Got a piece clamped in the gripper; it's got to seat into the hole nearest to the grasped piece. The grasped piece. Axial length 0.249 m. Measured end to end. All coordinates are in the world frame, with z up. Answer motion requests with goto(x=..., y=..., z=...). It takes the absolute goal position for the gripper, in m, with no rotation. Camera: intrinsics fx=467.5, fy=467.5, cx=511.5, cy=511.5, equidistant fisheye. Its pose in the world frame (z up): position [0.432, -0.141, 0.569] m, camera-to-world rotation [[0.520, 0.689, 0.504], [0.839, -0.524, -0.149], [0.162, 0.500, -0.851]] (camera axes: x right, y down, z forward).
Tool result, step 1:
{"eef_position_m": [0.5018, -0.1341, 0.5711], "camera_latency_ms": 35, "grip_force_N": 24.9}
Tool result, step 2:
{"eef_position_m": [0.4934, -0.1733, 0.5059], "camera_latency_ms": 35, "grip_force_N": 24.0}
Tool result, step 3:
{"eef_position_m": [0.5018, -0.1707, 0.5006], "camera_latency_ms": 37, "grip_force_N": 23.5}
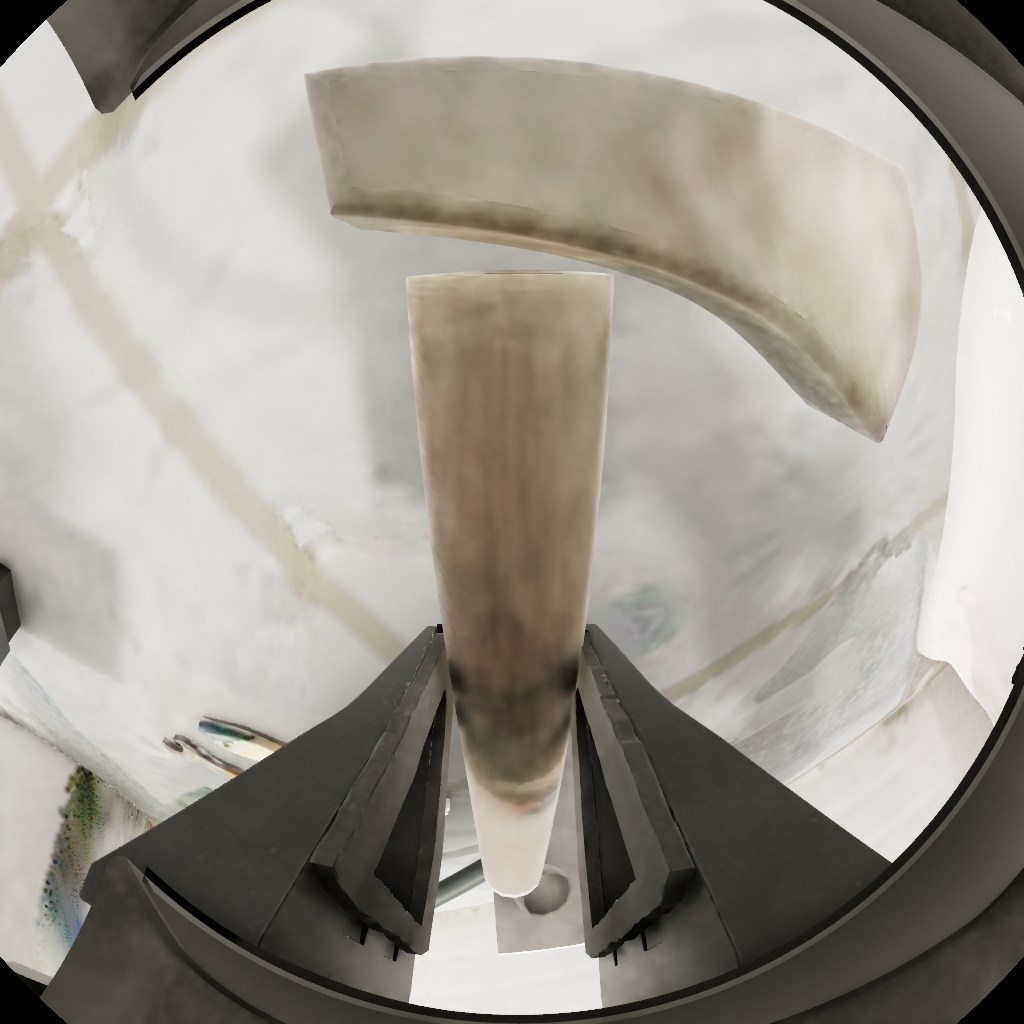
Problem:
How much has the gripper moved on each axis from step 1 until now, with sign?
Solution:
[0.0000, -0.0366, -0.0705]
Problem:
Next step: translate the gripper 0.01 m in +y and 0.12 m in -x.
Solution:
goto(x=0.3818, y=-0.1607, z=0.5006)
